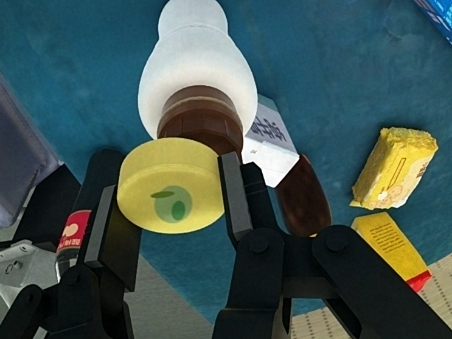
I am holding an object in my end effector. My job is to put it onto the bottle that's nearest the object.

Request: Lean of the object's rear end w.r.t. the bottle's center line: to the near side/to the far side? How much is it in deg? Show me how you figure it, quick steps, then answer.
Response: Leading end at (172, 174)
10 mm back along its center line: (173, 195)
If it were straight, that would be at (171, 193)
The difference has a component of 2.1 px to the far side
At about 1.92 px/mm, that's 2.1 / 1.92 = 1.1 mm
Its rear end leans asin(1.1 / 10) = 6° that way, so its leading end points to the near side
=> Far side, 6 degrees

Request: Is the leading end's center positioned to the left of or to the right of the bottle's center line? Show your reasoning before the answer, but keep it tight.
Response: Leading end at (172, 174), bottle at (201, 163)
Gap along the axis ≈ 8.9 mm
Pushed straight on, it lands at (173, 160)
Its miss has a component of 28.5 px left
Scale that way ≈ 2.45 px/mm
Offset = 28.5 / 2.45 = 11.6 mm
=> Left

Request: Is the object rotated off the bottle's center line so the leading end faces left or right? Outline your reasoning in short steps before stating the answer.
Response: Leading end at (172, 174)
10 mm back along its center line: (173, 195)
If it were straight, that would be at (171, 193)
The difference has a component of 1.0 px right
At about 2.76 px/mm, that's 1.0 / 2.76 = 0.4 mm
Its rear end leans asin(0.4 / 10) = 2° that way, so its leading end points left
=> Left

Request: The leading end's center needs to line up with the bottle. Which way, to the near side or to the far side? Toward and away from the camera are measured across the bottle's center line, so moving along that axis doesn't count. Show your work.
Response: Leading end at (172, 174), bottle at (201, 163)
Gap along the axis ≈ 8.9 mm
Pushed straight on, it lands at (173, 160)
Its miss has a component of 3.9 px to the near side
Scale that way ≈ 1.88 px/mm
Offset = 3.9 / 1.88 = 2.1 mm
=> Far side
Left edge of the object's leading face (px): (121, 175)
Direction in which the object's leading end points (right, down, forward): [-0.07, -0.62, 0.78]
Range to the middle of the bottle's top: 13.2 cm
